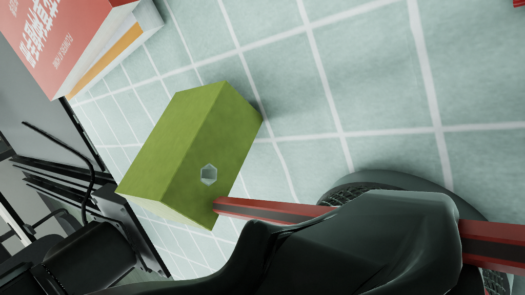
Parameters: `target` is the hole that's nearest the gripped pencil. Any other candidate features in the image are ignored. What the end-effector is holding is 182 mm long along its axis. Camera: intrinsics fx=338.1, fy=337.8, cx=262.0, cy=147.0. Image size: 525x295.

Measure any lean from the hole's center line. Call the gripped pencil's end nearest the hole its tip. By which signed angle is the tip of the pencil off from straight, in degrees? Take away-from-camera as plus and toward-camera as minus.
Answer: +12.3°
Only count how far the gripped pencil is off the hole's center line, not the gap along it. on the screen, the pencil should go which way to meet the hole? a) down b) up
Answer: b
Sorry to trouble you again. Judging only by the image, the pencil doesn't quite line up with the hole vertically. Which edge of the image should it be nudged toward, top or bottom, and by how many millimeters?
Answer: Top, 12.5 mm
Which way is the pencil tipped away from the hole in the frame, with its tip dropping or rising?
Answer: dropping
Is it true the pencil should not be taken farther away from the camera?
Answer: Yes
